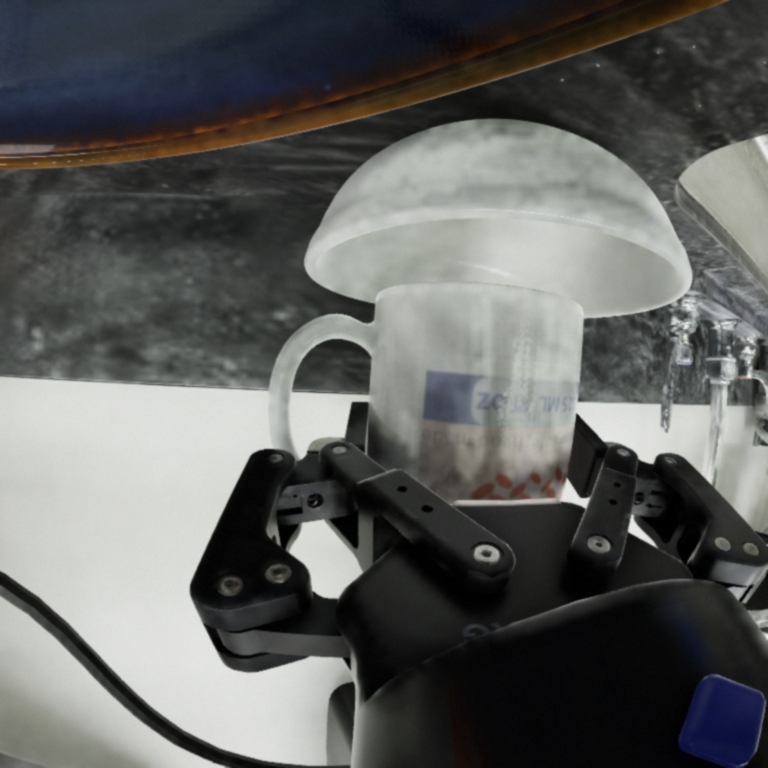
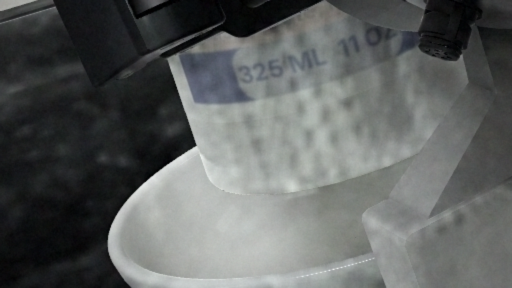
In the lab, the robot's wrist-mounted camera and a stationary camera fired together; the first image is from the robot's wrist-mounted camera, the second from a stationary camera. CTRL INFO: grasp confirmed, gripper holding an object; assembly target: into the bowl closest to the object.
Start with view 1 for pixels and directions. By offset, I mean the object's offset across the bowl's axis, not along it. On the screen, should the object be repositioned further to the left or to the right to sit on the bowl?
It should be repositioned further to the right.
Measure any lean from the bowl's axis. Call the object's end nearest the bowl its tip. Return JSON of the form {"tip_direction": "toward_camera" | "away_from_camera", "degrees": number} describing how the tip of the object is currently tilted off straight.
{"tip_direction": "toward_camera", "degrees": 2}
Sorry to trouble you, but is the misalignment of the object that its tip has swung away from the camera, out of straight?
No
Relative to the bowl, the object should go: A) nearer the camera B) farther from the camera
A
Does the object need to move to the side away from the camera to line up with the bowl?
No
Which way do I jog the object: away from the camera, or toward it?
toward
